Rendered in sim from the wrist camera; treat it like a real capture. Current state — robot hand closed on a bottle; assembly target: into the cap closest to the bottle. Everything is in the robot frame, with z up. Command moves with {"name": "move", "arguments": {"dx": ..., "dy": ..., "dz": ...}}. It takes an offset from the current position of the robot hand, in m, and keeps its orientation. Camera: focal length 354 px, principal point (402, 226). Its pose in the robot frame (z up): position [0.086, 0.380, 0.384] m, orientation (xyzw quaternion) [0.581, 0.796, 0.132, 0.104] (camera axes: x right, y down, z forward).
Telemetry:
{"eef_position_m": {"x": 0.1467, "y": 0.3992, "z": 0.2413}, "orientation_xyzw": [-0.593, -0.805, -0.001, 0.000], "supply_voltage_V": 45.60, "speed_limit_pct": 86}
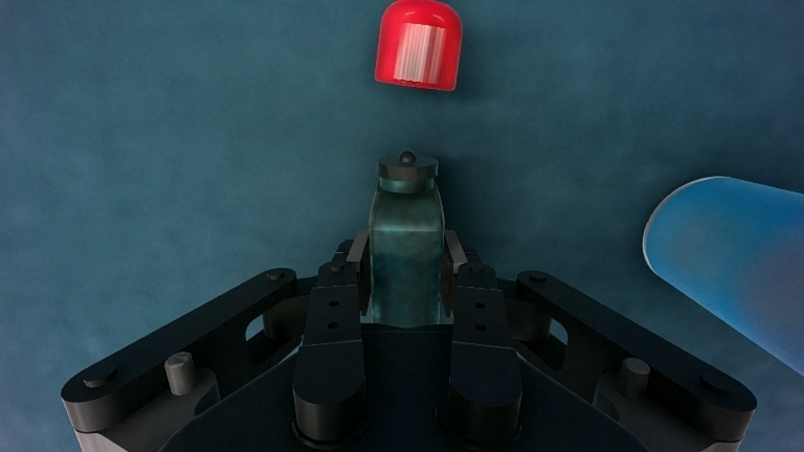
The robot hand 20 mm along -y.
{"name": "move", "arguments": {"dx": 0.0000, "dy": -0.0200, "dz": 0.0000}}
